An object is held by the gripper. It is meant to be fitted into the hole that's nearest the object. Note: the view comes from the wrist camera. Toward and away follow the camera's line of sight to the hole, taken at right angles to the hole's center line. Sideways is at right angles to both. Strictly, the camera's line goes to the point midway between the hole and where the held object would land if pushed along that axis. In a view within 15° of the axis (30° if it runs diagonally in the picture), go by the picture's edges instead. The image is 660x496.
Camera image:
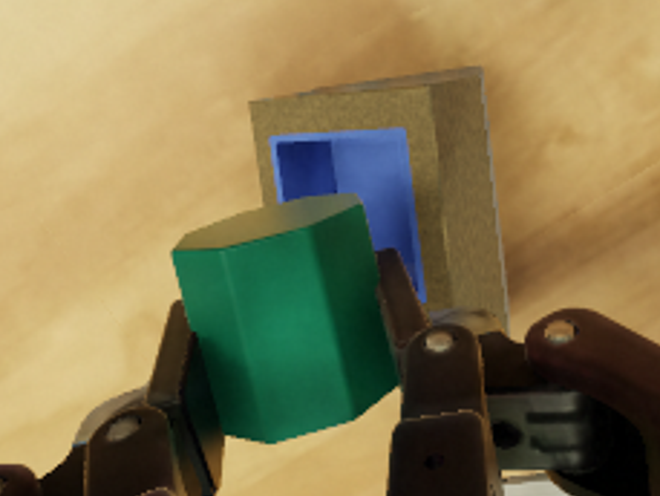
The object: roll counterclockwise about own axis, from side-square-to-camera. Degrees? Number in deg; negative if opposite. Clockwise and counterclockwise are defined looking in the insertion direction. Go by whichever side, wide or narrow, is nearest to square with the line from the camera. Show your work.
Across its leading end, its midline runs from (331, 193) to (369, 352)
Square to the camera, that would run from (312, 200) to (390, 348)
So it's rolled about 20° clockwise
Answer: -20

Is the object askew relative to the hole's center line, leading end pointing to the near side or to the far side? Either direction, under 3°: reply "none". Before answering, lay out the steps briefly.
If it were straight, the object would be seen about 42° from end-on
It's seen about 47° from end-on
Its tail end leans 47 - 42 = 5° to the far side, so its leading end points to the near side
Answer: Near side

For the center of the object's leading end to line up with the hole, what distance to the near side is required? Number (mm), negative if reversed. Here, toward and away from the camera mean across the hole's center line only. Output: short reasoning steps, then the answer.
Leading end at (350, 273), hole at (343, 215)
Gap along the axis ≈ 15.9 mm
Pushed straight in, it lands at (389, 253)
Its miss has a component of 26.4 px to the near side
Scale that way ≈ 3.15 px/mm
Offset = 26.4 / 3.15 = 8.4 mm
Answer: -8.4

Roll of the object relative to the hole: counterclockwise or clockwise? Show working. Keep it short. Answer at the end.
Across its leading end, its midline runs from (331, 193) to (369, 352)
Matched to the hole, that would run from (337, 193) to (363, 351)
So it's rolled about 5° counterclockwise
Answer: Counterclockwise

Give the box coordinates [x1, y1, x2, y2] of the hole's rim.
[275, 136, 419, 295]

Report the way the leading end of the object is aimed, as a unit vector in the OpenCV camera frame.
[0.58, -0.21, 0.79]

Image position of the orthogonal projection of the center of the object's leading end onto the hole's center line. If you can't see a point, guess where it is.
(302, 232)

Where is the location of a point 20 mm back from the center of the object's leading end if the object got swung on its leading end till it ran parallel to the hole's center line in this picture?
(291, 304)

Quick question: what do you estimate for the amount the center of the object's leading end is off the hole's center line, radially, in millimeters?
15.6
